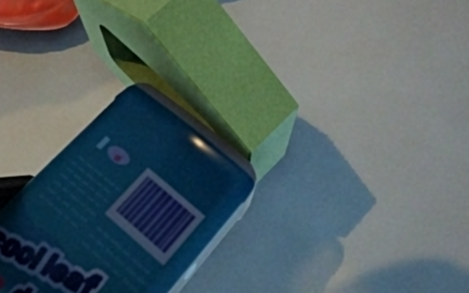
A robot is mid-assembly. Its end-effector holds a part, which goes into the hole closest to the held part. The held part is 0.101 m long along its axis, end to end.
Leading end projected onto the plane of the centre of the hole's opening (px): (206, 129)
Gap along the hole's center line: 0.0037 m

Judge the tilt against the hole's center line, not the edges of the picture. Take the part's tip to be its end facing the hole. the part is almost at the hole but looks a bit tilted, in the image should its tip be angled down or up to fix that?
its tip should be angled down.

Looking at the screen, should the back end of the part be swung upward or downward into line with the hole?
upward

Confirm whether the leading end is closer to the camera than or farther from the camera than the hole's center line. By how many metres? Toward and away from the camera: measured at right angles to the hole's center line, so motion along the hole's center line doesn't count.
0.0183 m closer
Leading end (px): (199, 135)
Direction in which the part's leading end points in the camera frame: [0.63, -0.67, 0.40]
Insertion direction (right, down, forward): [0.70, -0.65, 0.31]
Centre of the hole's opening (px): (159, 93)

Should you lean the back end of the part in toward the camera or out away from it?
away
